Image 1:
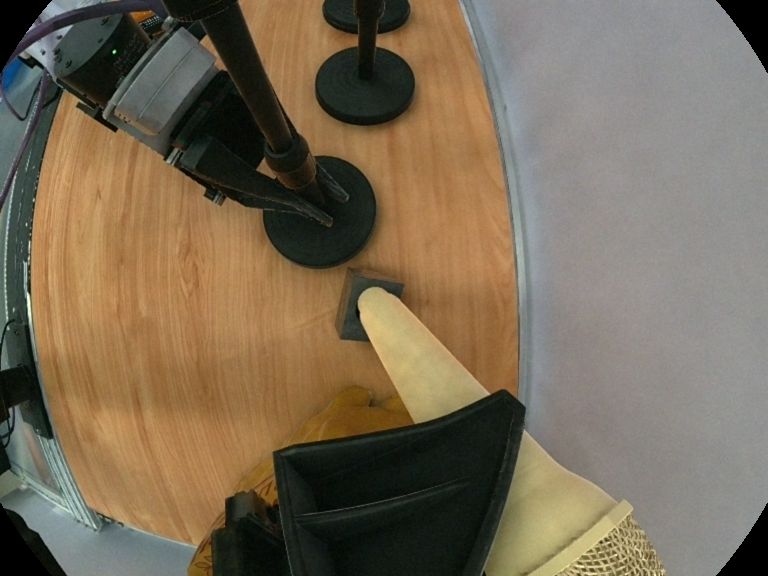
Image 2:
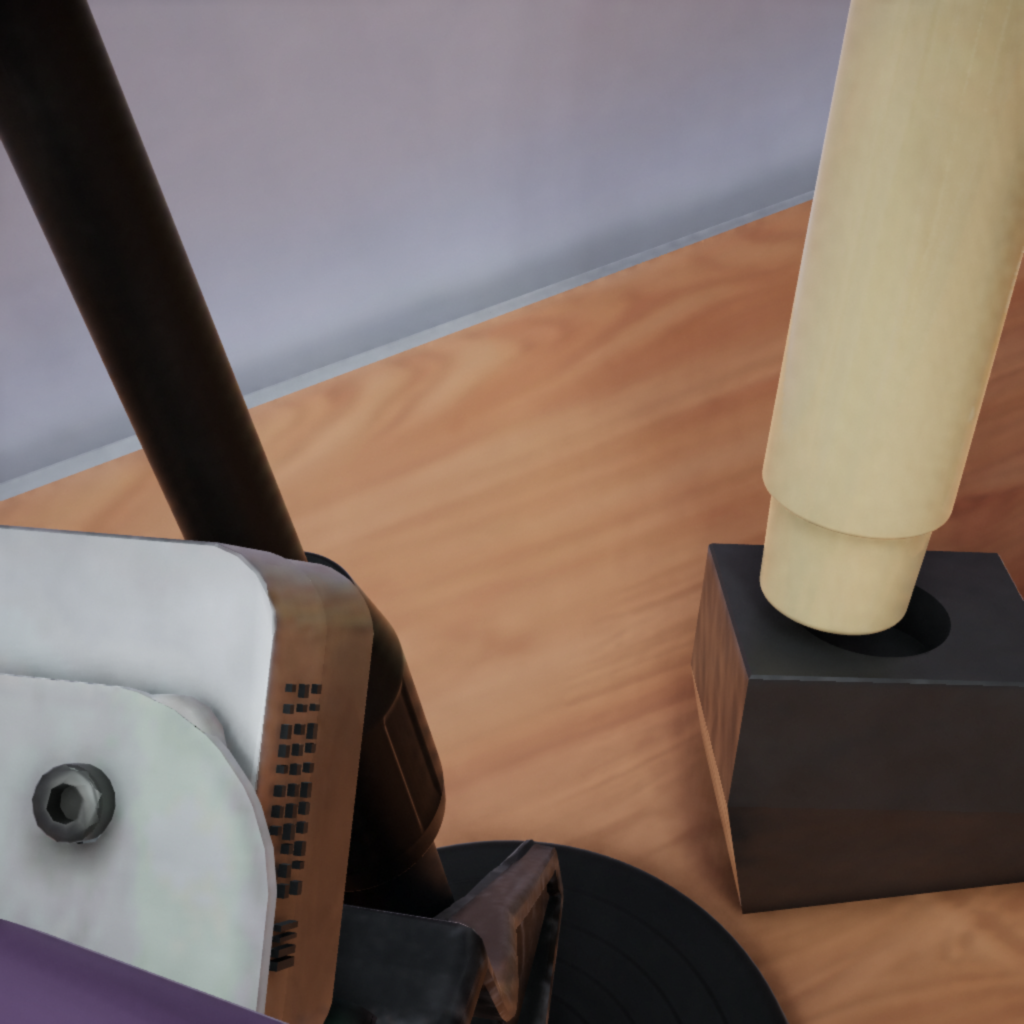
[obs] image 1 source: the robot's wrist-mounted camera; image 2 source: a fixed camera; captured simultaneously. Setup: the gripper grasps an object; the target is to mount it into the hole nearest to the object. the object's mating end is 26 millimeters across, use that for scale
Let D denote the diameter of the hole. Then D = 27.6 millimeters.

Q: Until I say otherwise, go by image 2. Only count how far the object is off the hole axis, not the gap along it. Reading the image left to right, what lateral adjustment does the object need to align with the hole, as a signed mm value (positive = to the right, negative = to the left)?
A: +7 mm

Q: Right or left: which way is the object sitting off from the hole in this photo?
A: left

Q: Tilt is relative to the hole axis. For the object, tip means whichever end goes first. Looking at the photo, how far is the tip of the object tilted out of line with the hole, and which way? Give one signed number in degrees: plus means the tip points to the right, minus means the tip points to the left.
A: -2°

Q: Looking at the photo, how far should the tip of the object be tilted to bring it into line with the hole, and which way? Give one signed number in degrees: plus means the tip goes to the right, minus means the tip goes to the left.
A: 2°

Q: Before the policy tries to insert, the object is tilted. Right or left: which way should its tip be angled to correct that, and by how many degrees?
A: Right, 2 degrees

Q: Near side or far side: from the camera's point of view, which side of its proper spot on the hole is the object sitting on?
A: Near side

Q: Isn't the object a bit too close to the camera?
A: Yes
